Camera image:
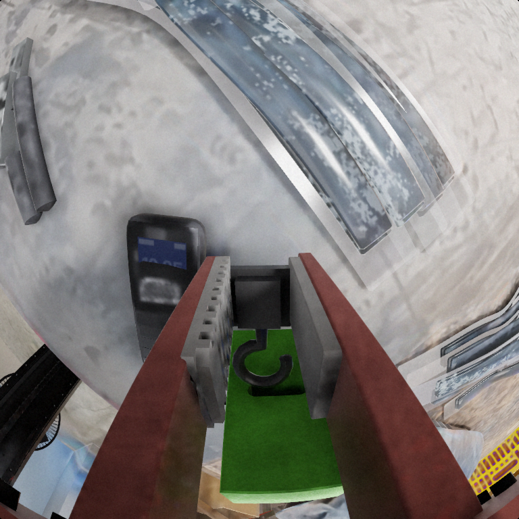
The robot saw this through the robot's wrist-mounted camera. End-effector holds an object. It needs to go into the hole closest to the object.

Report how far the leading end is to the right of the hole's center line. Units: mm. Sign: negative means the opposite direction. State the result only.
-5.0

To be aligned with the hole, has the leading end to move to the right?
yes

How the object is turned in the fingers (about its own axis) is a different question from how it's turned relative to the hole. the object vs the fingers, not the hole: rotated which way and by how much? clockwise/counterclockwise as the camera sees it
clockwise, 5.9°

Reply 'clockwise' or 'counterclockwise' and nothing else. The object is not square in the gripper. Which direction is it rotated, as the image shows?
clockwise

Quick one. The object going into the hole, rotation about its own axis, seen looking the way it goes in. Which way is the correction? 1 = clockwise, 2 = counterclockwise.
2

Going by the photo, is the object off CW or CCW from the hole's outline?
It's off 4.7° CW.

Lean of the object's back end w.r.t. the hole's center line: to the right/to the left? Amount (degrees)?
1.4° left

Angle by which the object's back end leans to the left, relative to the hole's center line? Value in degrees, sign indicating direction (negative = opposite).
1.4

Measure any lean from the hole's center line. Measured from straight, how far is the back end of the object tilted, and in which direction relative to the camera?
16.6°, away from the camera

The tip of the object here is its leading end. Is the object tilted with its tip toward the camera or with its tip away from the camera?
It's tilted 16.6° with its tip toward the camera.

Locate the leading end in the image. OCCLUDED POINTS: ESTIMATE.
(263, 386)

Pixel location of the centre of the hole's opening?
(277, 388)

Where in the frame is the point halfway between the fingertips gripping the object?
(259, 285)

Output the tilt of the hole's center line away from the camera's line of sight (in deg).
30.9

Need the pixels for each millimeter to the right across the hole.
2.8

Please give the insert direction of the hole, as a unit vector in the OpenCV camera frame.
[0.02, 0.87, 0.50]

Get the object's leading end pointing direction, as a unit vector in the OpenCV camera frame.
[0.03, 0.97, 0.23]

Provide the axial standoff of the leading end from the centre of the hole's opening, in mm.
1.7

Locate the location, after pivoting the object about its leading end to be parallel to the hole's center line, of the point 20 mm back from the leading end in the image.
(262, 351)

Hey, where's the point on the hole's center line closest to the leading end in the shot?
(277, 386)

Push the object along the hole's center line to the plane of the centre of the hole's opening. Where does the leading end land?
(263, 389)
